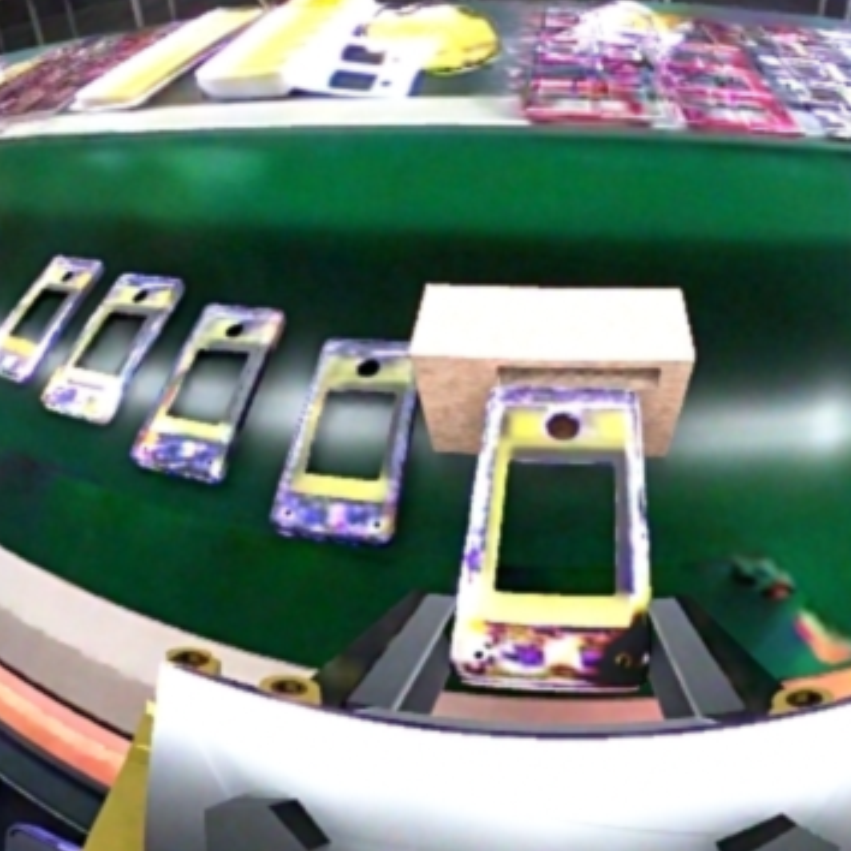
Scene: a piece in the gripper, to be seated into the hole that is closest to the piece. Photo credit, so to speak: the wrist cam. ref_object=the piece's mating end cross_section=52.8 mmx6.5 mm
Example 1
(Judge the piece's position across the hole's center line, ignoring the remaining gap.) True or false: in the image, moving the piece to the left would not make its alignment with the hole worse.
False

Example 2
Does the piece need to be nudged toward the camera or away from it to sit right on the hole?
Toward it

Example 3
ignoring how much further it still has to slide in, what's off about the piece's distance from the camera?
it's too far

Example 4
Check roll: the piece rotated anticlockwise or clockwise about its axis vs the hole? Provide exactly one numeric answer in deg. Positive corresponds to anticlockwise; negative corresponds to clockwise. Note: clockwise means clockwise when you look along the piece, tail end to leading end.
1

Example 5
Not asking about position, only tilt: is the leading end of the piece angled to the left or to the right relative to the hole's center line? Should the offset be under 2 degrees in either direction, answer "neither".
neither

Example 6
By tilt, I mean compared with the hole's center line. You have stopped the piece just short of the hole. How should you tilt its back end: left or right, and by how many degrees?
Right, 2°

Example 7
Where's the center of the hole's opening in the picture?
(578, 378)

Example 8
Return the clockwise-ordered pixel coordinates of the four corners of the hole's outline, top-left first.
(495, 365), (661, 367), (657, 388), (497, 386)

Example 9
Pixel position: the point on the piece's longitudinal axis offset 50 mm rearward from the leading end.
(558, 515)

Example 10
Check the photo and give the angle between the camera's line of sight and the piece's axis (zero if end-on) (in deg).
52 degrees

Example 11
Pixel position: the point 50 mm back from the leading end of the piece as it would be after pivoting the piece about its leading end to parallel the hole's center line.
(562, 516)

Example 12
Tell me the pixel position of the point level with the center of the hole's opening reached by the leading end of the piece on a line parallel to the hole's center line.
(564, 387)

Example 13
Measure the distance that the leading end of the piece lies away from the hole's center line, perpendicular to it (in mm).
7.2 mm
